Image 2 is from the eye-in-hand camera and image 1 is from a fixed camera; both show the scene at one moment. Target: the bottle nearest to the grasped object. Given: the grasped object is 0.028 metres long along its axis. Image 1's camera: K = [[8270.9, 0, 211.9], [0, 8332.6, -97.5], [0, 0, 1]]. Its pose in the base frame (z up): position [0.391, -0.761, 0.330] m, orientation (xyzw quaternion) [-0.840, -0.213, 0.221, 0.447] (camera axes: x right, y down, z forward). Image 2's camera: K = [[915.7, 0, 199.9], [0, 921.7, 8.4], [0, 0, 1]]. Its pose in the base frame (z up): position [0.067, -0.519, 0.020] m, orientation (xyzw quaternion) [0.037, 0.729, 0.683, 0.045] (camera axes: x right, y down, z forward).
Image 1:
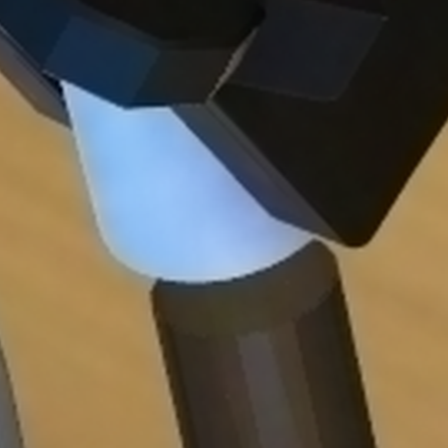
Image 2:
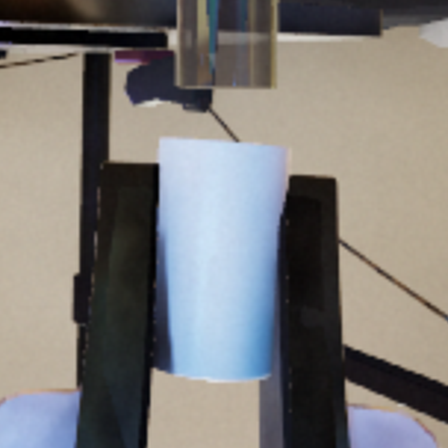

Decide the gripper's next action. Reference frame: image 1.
Tilt the grasped object's rear end 7° away from the camera, pivoting on its leading end. Then guide it straight on.
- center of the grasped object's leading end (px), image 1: (221, 200)
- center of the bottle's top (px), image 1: (244, 281)
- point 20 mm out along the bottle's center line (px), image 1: (191, 36)
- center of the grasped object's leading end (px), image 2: (225, 142)
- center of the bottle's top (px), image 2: (226, 87)
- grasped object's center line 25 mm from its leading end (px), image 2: (211, 345)
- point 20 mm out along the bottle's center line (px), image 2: (224, 244)
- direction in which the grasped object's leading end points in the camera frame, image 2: [0.08, -0.98, 0.17]
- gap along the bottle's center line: 7.1 mm
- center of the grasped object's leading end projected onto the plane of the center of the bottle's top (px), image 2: (226, 87)
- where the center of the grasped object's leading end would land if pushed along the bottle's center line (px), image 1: (240, 285)
